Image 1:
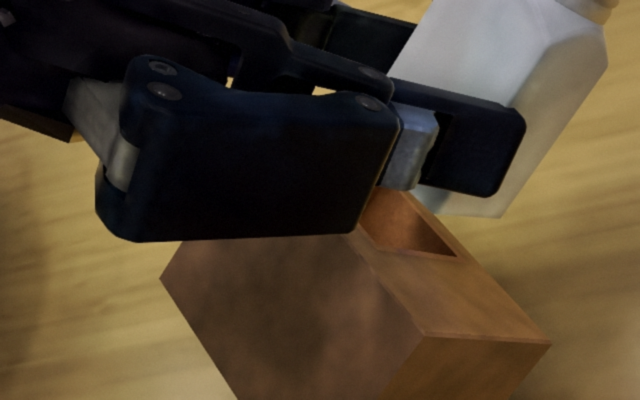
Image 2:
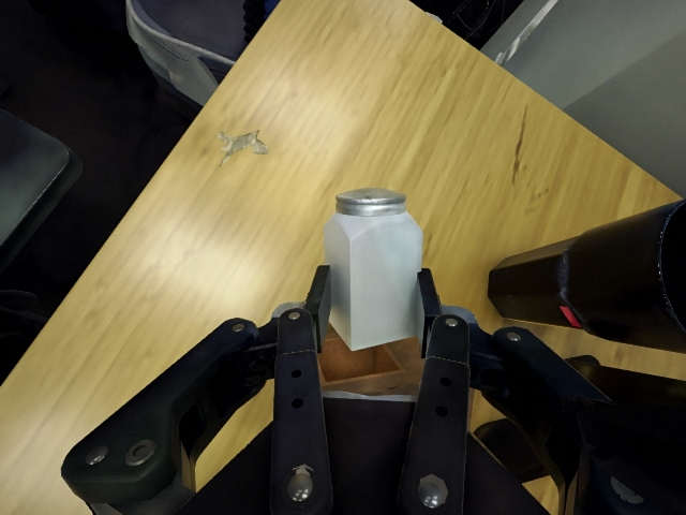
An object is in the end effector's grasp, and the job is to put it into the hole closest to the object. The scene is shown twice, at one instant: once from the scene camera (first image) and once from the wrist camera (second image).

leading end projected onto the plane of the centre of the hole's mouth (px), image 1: (391, 225)
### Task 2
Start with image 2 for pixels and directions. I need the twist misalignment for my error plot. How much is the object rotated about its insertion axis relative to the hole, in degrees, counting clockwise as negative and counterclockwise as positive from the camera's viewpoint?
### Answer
6°
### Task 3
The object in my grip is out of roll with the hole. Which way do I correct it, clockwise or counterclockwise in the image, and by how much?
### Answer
Clockwise, by 6°.
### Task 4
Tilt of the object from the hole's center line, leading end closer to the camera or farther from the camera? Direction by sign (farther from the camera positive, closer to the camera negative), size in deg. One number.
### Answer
1
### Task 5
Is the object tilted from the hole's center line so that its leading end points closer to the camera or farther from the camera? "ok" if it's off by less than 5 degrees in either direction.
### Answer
ok
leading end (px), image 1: (425, 178)
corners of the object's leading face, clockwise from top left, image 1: (347, 135), (418, 146), (500, 220), (433, 215)
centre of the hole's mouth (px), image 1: (382, 209)
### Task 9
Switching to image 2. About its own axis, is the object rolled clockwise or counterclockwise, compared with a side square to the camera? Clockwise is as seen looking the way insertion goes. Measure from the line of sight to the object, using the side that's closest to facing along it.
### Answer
counterclockwise
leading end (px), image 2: (370, 327)
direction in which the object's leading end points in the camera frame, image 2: [0.02, 0.96, 0.29]
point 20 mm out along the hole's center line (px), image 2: (353, 319)
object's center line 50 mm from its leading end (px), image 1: (531, 18)
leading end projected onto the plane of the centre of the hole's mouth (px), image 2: (369, 356)
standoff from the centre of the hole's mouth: 16 mm
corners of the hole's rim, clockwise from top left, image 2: (311, 343), (373, 334), (400, 369), (325, 382)
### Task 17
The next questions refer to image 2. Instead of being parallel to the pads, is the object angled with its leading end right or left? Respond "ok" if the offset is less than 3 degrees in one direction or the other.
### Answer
ok
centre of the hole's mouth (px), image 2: (352, 355)
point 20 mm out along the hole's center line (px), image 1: (422, 152)
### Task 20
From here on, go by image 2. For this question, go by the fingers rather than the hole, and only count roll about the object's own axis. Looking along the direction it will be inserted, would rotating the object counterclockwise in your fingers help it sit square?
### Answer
No
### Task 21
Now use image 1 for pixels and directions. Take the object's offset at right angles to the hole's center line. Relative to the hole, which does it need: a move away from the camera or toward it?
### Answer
away
